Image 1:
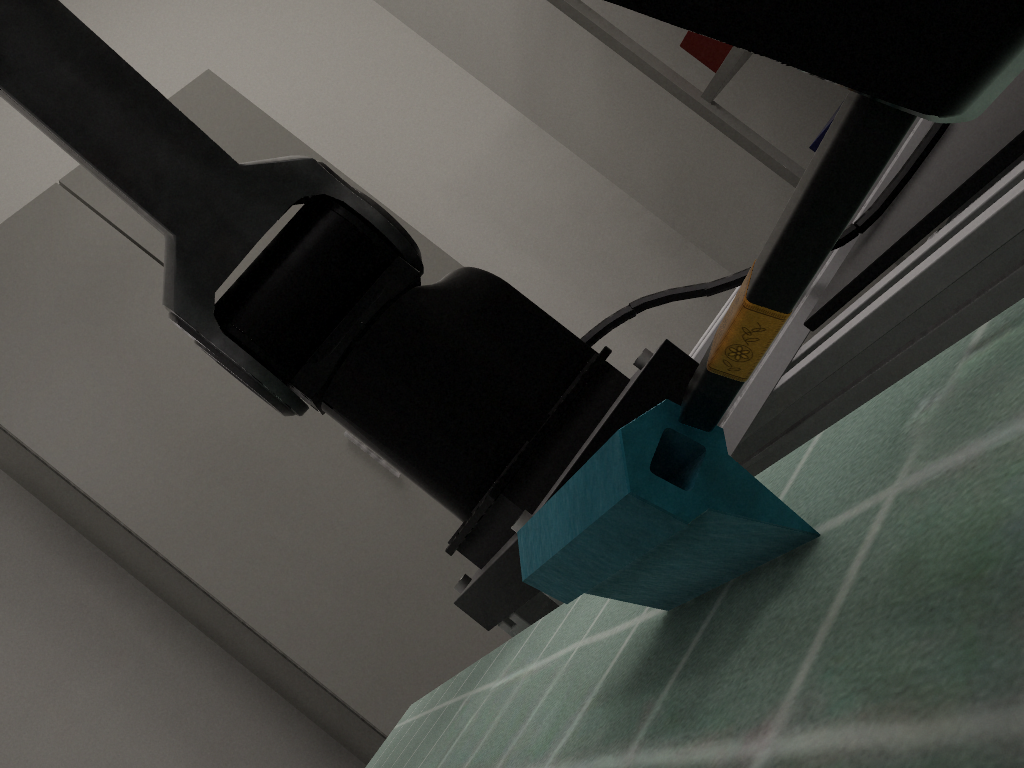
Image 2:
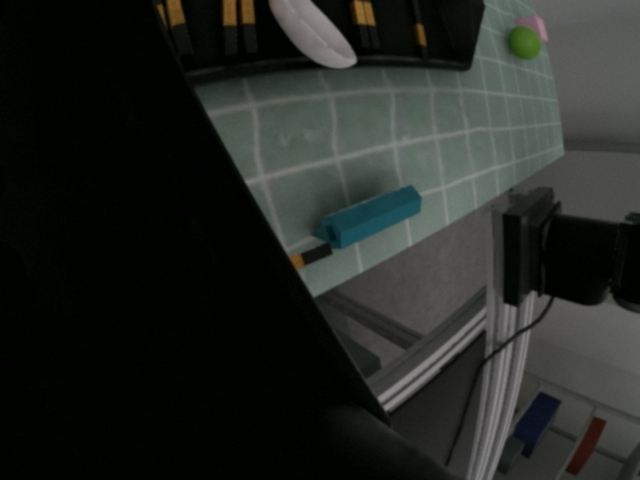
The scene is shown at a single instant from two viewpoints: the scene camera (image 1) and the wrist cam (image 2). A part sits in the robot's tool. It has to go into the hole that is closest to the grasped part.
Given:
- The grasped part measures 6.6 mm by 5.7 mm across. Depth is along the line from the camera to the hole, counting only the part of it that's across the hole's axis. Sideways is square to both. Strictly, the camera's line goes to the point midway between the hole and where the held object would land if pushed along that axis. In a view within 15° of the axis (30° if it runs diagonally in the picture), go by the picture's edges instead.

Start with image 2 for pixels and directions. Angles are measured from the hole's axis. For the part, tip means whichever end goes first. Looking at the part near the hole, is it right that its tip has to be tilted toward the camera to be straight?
Yes
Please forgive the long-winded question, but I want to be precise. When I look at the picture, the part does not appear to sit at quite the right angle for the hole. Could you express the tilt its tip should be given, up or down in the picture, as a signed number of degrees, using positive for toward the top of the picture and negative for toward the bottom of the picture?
+2°
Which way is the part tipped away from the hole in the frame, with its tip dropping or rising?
dropping
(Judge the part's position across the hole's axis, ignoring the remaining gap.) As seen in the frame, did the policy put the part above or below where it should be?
Below
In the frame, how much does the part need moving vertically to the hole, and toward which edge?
6.4 mm, toward the top edge
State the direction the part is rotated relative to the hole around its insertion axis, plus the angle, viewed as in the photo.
counterclockwise, 6°
